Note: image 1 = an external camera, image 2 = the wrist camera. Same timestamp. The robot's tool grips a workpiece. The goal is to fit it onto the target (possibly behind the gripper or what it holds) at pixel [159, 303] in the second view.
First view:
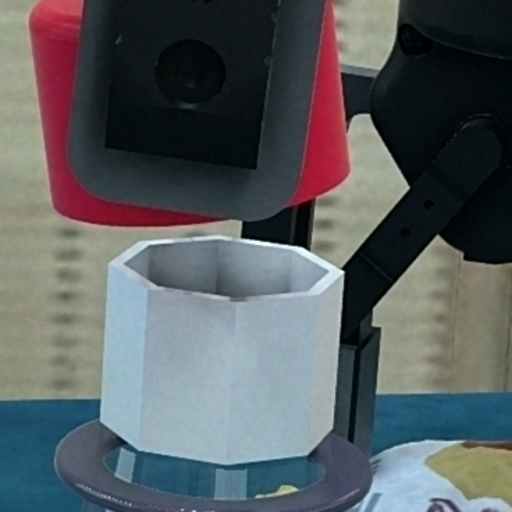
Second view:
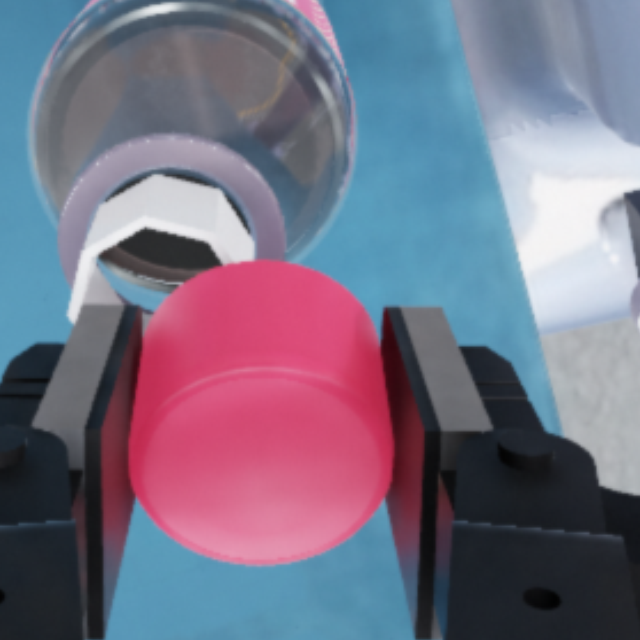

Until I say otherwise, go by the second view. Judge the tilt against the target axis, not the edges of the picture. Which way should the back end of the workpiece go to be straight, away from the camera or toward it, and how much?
Toward the camera, 9.8 degrees.
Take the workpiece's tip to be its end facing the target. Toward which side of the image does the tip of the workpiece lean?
Left
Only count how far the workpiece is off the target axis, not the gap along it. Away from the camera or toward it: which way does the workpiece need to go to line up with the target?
toward
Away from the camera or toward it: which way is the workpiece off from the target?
away
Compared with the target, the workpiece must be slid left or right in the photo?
Left
